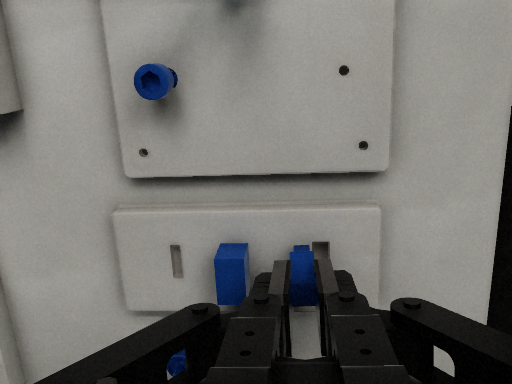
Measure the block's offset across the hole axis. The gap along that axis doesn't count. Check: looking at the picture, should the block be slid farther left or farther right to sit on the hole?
Farther right
